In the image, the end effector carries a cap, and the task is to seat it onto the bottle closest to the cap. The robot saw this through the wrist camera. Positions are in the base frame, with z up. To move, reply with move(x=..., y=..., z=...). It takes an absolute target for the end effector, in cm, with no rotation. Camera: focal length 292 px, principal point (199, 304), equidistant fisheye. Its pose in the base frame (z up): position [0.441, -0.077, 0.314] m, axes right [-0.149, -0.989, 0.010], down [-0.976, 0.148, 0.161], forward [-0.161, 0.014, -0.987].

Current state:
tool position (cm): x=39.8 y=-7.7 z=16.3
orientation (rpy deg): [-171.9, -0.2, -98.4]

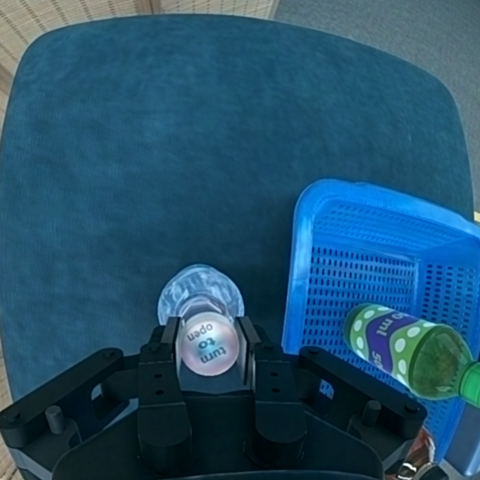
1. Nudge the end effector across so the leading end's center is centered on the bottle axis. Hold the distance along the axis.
move(x=40.5, y=-7.5, z=16.3)

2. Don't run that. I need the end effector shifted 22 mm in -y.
move(x=39.8, y=-9.9, z=16.3)
